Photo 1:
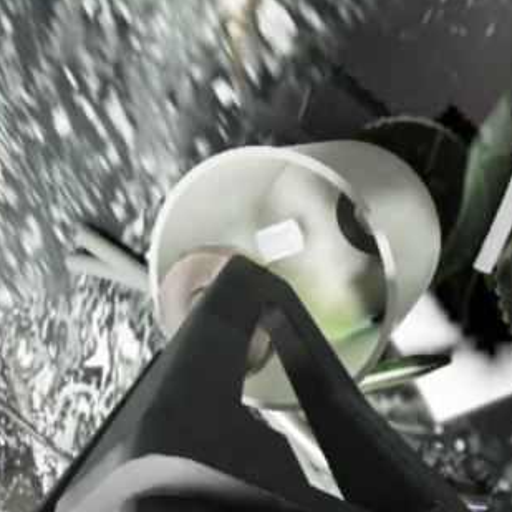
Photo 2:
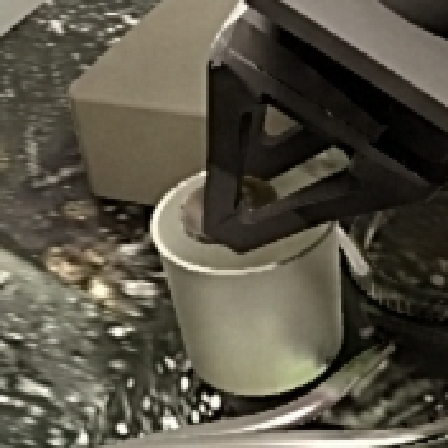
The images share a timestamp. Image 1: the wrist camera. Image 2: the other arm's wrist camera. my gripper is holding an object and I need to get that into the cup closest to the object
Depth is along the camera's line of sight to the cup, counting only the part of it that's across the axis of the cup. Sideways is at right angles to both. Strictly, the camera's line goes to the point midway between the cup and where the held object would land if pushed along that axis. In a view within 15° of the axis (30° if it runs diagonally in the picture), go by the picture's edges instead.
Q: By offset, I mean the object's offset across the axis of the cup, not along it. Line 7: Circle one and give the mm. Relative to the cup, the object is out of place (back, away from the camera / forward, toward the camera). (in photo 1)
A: Back, away from the camera, 8.6 mm
